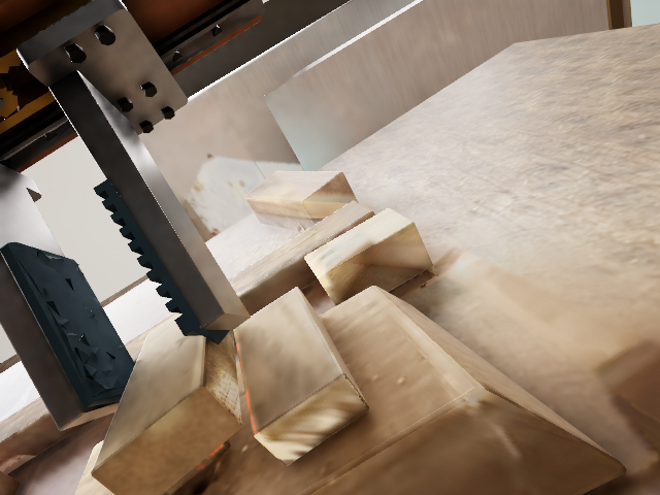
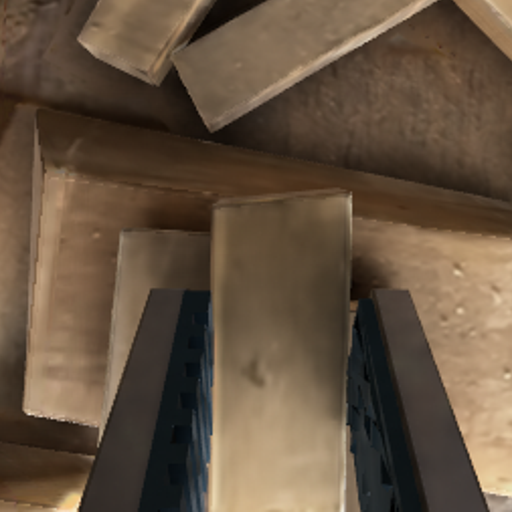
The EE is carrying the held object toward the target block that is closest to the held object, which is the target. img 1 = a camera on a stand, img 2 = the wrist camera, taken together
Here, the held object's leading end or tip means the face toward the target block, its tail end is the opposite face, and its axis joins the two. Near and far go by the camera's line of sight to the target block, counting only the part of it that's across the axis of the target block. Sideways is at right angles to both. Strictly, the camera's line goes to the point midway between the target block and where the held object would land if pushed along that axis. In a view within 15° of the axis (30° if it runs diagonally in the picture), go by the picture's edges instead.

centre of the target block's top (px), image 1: x=278, y=346
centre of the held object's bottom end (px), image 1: x=199, y=390
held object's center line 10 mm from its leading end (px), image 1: x=173, y=363
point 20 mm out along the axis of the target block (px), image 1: x=236, y=295
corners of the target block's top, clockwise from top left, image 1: x=231, y=327, x=297, y=284, x=346, y=374, x=250, y=440
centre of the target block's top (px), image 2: x=170, y=343
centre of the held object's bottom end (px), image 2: x=277, y=329
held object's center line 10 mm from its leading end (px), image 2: x=278, y=351
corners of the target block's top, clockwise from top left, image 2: x=118, y=226, x=241, y=231, x=226, y=470, x=93, y=465
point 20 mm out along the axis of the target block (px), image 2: x=141, y=373
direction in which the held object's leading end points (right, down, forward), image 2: [-0.04, 0.02, 1.00]
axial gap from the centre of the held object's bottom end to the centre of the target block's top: 6 mm
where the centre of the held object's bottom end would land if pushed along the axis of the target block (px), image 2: x=277, y=324
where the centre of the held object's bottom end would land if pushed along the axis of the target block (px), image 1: x=213, y=403
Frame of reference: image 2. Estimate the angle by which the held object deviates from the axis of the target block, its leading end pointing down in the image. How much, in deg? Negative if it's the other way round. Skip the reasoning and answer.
-9
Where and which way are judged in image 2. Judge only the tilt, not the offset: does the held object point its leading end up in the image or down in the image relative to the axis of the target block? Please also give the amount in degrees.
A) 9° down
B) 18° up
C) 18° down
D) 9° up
D
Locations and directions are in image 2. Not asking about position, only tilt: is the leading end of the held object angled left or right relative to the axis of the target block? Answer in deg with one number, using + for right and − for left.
-1
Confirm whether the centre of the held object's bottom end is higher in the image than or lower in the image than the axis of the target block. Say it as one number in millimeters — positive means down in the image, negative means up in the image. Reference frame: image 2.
-4
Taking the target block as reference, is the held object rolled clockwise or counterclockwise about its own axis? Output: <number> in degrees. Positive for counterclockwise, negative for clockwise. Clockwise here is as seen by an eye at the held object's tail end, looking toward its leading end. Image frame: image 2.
2
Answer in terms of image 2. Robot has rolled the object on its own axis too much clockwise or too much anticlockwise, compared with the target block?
anticlockwise
